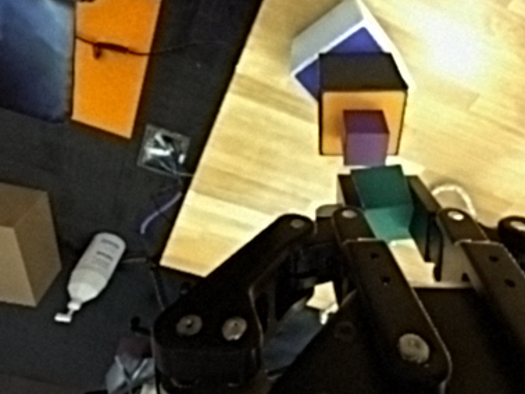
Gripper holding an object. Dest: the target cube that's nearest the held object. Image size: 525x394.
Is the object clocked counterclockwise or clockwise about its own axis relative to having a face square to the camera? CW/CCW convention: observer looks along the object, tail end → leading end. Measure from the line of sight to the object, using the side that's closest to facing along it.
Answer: clockwise
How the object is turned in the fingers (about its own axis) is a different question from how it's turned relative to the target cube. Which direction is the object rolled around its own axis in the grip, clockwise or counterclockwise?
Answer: counterclockwise
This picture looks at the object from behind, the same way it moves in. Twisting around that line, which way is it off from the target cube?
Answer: Counterclockwise.
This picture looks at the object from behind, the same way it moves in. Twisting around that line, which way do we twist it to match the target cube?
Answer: Clockwise.
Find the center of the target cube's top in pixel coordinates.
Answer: [366, 151]
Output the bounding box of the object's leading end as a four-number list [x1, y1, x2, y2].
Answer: [349, 162, 402, 200]
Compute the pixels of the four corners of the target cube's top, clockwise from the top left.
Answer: [345, 133], [391, 133], [386, 167], [343, 167]
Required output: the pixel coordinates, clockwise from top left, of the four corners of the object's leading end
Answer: [349, 168], [401, 162], [402, 196], [354, 200]
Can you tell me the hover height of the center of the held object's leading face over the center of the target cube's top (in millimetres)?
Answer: 27 mm
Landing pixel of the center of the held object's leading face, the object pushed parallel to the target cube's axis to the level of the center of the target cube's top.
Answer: [369, 148]
